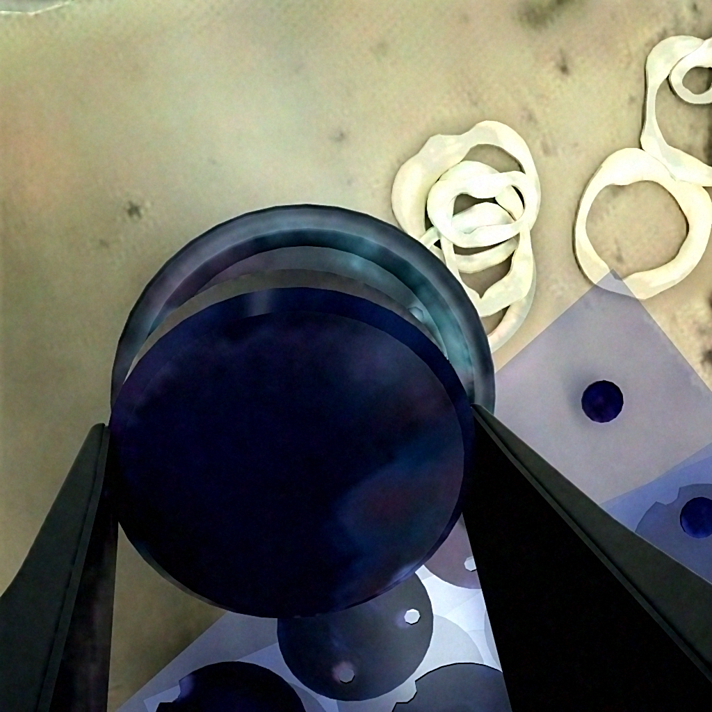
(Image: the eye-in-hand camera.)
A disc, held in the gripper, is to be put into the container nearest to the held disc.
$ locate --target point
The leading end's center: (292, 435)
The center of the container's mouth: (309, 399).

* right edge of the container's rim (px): (473, 397)
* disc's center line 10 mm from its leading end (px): (295, 463)
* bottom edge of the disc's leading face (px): (292, 579)
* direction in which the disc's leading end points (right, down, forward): [-0.11, -0.35, 0.93]
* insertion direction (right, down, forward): [-0.12, -0.08, 0.99]
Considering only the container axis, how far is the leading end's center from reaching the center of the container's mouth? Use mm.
Hard to tell from nearly end-on: about 5 to 21 mm. A look from the side would settle it.
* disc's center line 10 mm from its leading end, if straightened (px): (295, 446)
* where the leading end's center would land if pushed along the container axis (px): (290, 424)
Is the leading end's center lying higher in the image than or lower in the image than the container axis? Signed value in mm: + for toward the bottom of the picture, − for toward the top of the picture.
4.6
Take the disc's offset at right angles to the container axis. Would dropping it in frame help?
No
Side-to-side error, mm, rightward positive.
-3.4 mm
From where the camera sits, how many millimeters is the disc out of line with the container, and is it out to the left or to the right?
3.4 mm, to the left
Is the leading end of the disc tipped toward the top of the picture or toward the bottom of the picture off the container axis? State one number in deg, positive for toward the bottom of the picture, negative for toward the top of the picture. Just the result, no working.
-15.8
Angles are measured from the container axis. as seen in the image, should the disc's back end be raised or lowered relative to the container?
it should be raised.
